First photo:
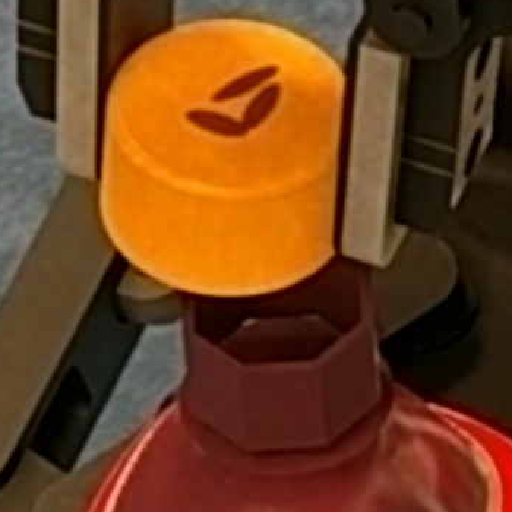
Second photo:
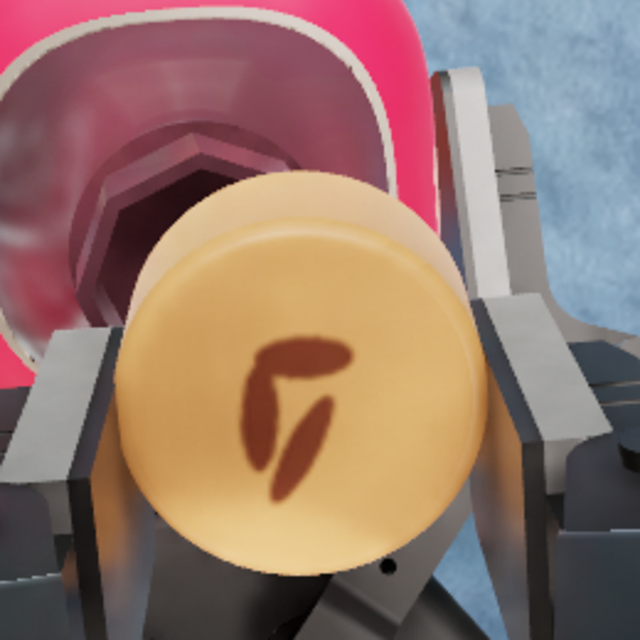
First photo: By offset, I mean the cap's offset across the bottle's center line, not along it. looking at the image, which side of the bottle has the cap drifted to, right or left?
left
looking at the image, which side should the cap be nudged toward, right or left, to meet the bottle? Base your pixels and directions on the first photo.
right
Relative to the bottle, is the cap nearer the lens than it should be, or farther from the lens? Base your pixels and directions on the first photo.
Farther
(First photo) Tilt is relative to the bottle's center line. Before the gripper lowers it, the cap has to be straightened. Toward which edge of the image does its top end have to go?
Left
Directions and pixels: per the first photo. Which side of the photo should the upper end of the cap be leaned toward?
The left.
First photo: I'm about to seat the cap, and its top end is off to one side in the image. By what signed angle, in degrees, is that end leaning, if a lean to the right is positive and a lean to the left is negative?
7°
